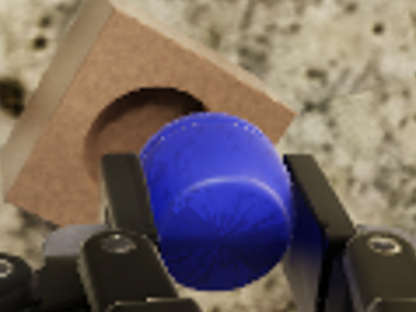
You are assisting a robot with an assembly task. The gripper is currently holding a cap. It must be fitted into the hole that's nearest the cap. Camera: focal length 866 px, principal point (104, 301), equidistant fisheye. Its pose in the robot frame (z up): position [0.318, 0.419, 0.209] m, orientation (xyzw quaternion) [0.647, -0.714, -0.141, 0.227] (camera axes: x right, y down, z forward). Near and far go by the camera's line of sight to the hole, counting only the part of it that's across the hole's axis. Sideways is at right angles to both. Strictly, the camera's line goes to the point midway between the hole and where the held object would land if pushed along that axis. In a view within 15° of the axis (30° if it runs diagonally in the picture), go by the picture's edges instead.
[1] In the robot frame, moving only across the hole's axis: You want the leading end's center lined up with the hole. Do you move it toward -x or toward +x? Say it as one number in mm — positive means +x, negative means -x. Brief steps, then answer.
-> Move to the right ≈ -7.3 mm, along [0.47, -0.89, 0.00]
Move away from the viewer ≈ -1.5 mm, along [-0.89, -0.47, 0.00]
x: -7.3 × 0.47 + -1.5 × -0.89 = -2.1 mm
=> -2.1

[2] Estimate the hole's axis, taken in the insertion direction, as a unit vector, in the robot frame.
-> [0.00, 0.00, -1.00]

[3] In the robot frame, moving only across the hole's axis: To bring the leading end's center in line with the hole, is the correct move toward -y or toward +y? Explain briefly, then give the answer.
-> Move to the right ≈ -7.3 mm, along [0.47, -0.89, 0.00]
Move away from the viewer ≈ -1.5 mm, along [-0.89, -0.47, 0.00]
y: -7.3 × -0.89 + -1.5 × -0.47 = 7.2 mm
=> +y

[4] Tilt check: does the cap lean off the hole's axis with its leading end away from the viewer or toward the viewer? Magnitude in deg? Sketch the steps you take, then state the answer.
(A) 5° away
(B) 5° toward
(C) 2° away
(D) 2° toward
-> Leading end at (205, 174)
20 mm back along its center line: (218, 229)
If it were straight, that would be at (231, 214)
The difference has a component of 7.4 px away from the viewer
At about 4.72 px/mm, that's 7.4 / 4.72 = 1.6 mm
Its tail end leans asin(1.6 / 20) = 5° that way, so its leading end points toward the viewer
=> B

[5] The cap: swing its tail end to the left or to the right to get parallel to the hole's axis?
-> right
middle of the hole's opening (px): (154, 155)
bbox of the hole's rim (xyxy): [82, 86, 224, 221]
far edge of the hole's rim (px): (188, 210)
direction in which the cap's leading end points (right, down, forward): [-0.03, -0.63, 0.78]
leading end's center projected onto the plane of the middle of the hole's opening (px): (185, 144)
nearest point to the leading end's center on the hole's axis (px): (171, 187)
